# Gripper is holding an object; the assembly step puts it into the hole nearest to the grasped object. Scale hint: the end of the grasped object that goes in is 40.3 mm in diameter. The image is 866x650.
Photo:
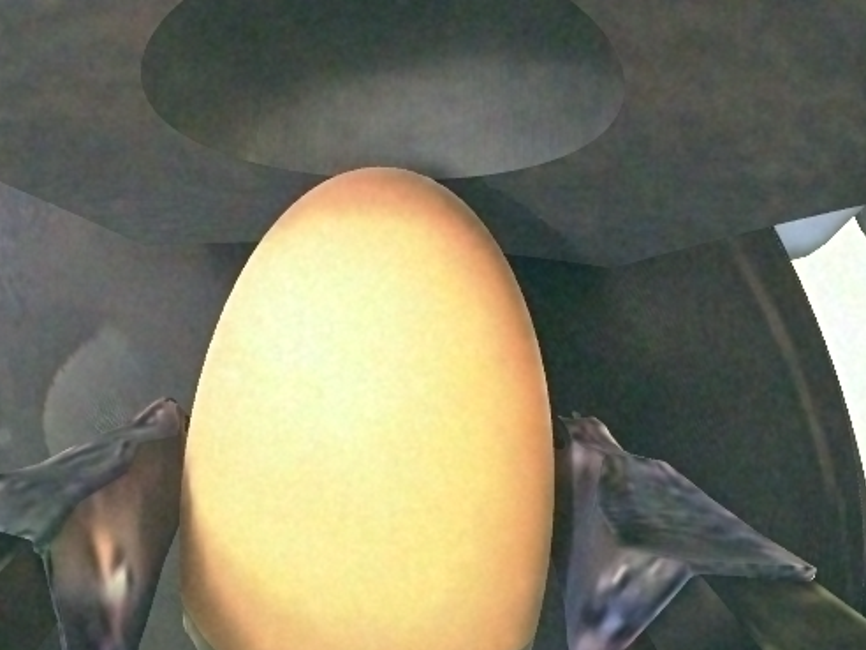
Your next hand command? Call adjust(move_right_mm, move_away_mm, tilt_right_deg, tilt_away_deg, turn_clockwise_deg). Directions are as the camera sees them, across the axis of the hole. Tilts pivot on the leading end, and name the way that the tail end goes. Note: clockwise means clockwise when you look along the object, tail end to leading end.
adjust(-0.6, -11.0, 1, -2, 0)
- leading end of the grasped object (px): x=386, y=172
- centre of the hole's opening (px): x=382, y=105
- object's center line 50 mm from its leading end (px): x=360, y=600
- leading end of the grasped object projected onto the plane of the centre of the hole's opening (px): x=387, y=150
